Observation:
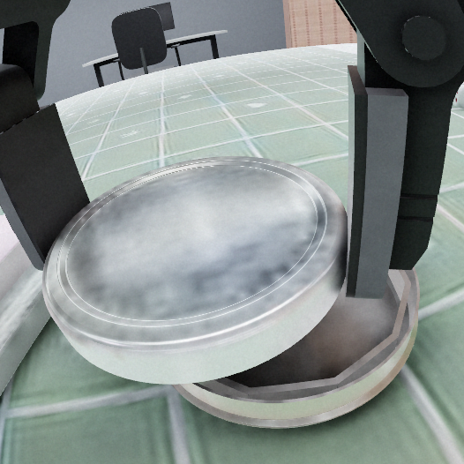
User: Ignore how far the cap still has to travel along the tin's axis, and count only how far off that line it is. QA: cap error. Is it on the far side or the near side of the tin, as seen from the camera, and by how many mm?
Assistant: Far side, 4.5 mm
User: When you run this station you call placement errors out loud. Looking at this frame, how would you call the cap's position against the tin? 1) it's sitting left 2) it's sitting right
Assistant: 1
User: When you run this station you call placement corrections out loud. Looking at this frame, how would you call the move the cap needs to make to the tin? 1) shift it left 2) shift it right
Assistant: 2
